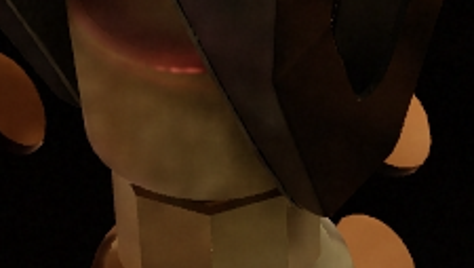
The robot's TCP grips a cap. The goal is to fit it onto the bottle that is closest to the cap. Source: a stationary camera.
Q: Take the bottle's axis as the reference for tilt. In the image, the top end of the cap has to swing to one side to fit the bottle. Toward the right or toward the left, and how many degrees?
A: Toward the right, 2°
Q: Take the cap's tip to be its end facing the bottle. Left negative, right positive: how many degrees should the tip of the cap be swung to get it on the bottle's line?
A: -2°
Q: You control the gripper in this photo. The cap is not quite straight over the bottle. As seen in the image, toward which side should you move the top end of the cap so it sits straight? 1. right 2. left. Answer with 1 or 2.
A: 1
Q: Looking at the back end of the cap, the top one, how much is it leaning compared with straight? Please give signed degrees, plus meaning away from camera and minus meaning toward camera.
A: -2°
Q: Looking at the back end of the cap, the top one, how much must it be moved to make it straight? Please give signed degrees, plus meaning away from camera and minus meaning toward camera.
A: +2°
